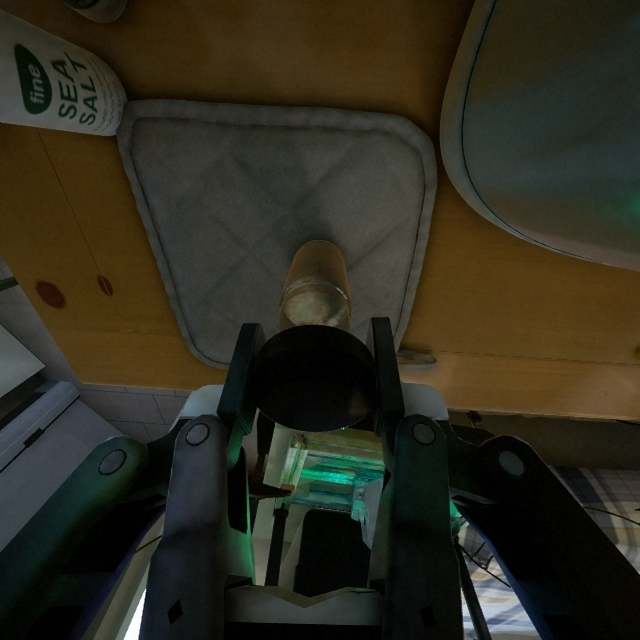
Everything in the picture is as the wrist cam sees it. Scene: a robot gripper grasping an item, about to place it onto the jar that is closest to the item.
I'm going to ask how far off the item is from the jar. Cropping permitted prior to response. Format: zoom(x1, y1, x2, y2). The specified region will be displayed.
zoom(220, 240, 420, 440)
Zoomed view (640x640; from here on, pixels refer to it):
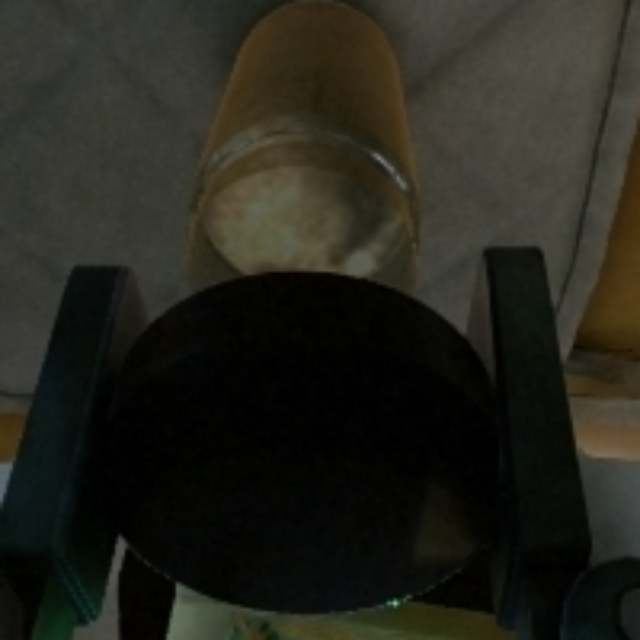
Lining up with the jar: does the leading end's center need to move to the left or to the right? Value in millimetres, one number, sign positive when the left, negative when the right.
+2
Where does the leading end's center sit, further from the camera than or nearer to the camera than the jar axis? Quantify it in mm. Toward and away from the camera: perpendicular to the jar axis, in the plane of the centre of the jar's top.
2 mm nearer
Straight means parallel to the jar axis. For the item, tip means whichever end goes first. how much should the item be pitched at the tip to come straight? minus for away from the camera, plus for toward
-3°
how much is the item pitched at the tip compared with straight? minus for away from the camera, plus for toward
+3°
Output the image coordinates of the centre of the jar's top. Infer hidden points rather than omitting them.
[300, 272]
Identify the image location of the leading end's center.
[304, 422]
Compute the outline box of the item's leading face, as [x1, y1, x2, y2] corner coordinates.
[116, 268, 493, 540]
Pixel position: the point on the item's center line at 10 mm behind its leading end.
[301, 492]
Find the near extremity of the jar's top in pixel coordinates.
[309, 166]
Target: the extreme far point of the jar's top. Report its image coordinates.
[293, 363]
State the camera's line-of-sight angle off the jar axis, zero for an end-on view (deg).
33
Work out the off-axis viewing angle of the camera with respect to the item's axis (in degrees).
46
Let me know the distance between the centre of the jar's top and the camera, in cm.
12.4 cm
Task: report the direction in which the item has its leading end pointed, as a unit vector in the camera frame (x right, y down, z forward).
[0.02, -0.56, 0.83]
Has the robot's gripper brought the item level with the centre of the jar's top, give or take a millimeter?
No
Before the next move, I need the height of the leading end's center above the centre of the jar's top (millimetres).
35
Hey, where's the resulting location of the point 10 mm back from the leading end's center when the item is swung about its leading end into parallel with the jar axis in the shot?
[299, 488]
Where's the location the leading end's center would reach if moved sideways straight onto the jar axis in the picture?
[284, 435]
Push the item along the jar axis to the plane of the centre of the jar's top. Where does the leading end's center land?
[316, 260]
